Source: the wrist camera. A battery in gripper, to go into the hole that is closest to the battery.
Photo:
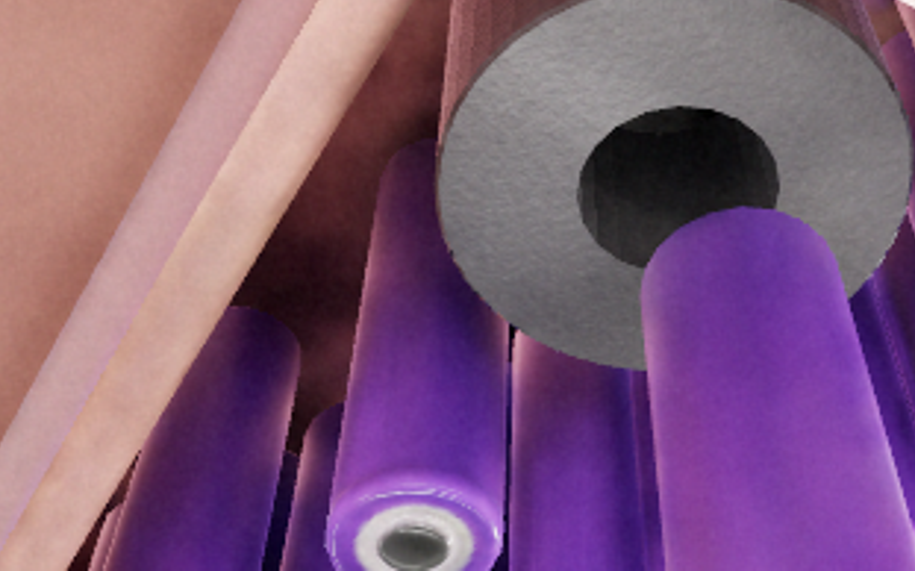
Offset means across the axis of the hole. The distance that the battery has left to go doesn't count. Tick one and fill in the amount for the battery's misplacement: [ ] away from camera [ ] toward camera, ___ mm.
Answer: Toward camera, 2.0 mm

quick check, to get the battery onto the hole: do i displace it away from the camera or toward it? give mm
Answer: away from the camera, 2.0 mm

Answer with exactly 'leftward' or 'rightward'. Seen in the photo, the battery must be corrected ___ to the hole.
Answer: leftward

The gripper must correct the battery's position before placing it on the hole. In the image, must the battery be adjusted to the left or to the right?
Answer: To the left
